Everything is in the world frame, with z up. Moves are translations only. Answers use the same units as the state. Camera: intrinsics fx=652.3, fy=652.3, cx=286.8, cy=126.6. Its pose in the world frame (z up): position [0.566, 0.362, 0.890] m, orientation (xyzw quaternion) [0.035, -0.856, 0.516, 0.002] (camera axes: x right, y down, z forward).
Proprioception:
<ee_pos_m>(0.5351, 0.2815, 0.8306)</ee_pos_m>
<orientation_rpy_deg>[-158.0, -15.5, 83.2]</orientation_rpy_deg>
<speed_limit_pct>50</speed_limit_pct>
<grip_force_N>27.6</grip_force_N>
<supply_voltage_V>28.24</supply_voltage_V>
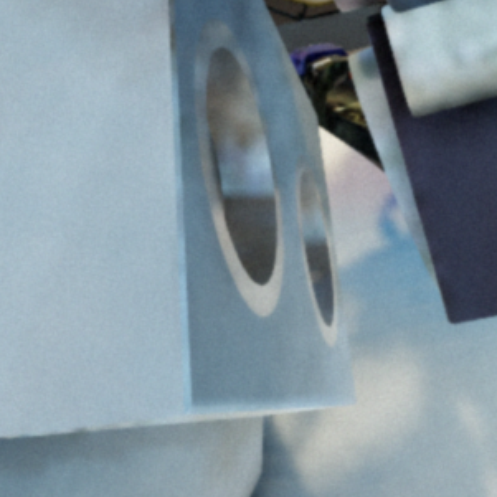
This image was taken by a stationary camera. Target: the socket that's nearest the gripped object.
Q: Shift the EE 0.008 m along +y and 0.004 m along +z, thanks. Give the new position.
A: (0.5351, 0.2895, 0.8346)
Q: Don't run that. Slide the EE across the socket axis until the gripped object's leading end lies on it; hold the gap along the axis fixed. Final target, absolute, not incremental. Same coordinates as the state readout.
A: (0.5351, 0.2706, 0.8306)
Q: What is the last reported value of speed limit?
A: 50%
